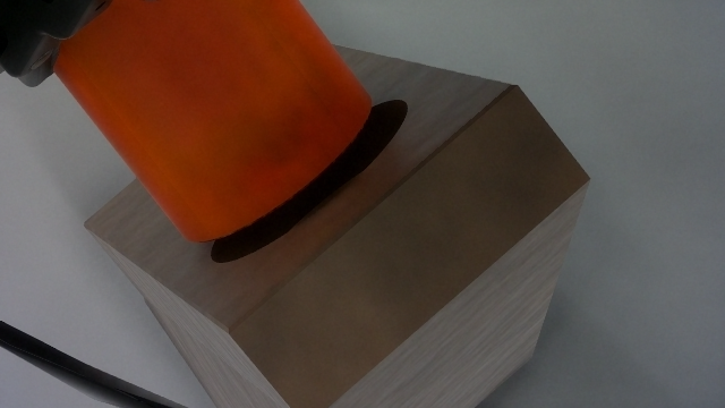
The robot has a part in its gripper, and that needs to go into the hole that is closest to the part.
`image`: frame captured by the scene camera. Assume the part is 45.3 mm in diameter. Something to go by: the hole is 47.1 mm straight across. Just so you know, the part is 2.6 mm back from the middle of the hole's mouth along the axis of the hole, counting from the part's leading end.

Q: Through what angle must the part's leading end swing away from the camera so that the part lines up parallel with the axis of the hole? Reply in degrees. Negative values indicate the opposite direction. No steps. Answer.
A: -4
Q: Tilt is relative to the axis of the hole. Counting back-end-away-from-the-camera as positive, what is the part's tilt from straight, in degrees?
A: -4 degrees
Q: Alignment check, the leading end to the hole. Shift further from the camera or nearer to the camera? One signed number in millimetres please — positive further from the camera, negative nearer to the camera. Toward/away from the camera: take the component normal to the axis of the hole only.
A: -14.2
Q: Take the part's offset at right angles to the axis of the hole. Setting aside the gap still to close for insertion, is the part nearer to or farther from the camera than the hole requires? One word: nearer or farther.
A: farther
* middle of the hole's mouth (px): [308, 180]
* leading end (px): [277, 167]
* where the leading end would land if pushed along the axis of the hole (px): [285, 177]
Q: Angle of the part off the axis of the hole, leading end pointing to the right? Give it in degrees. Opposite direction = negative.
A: -2
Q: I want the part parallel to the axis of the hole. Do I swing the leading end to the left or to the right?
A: right
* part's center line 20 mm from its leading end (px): [216, 87]
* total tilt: 4°
